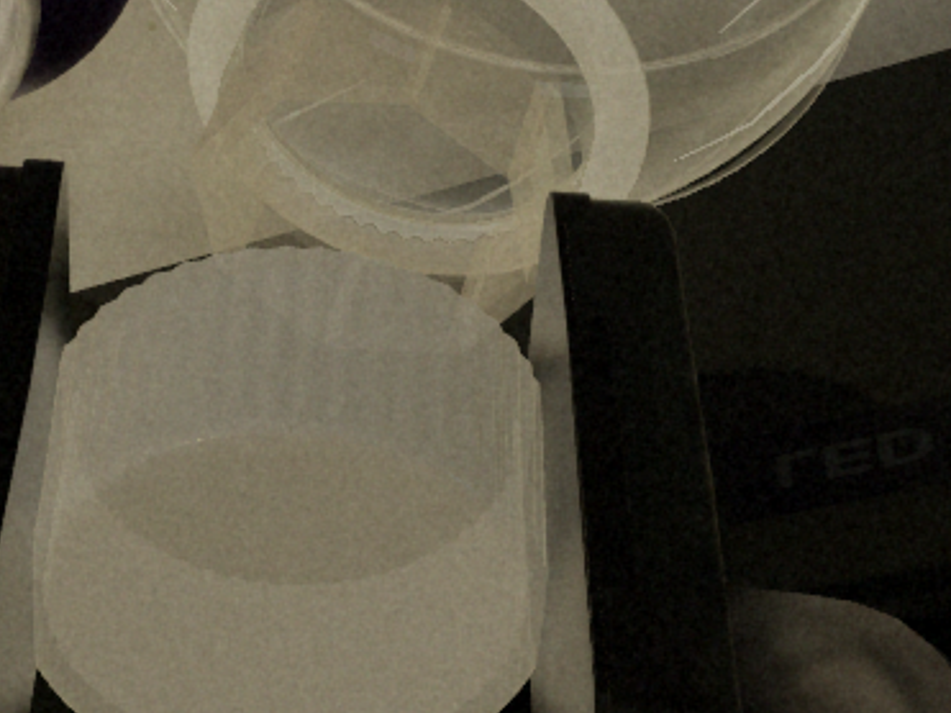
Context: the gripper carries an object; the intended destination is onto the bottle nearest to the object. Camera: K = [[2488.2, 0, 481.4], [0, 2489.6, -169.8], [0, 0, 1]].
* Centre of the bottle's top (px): (369, 223)
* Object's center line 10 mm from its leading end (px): (287, 571)
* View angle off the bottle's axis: 45°
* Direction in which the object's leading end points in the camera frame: [-0.02, -0.54, 0.84]
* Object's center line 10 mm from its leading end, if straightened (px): (245, 569)
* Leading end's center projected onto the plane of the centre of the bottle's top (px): (374, 223)
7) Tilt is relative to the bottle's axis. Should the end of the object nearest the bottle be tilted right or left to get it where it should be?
right
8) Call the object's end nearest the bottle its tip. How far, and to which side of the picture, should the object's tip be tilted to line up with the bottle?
12° to the right
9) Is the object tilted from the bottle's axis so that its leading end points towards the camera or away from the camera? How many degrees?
Away, 4°
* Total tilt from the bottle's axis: 13°
